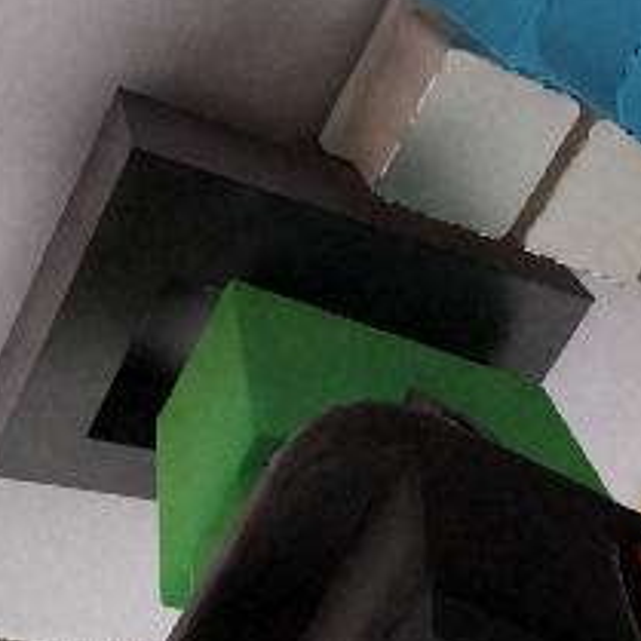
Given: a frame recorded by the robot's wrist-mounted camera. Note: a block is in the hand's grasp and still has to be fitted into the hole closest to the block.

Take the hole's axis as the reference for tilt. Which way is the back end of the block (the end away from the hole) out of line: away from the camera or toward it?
Toward it

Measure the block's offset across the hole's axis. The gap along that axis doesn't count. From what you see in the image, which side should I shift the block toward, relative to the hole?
The left

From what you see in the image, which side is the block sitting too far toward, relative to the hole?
The right

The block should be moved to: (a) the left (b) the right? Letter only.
a

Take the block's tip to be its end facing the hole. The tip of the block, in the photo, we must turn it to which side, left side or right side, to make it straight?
left

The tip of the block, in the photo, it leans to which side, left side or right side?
right

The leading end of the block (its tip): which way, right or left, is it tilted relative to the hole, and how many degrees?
Right, 4°
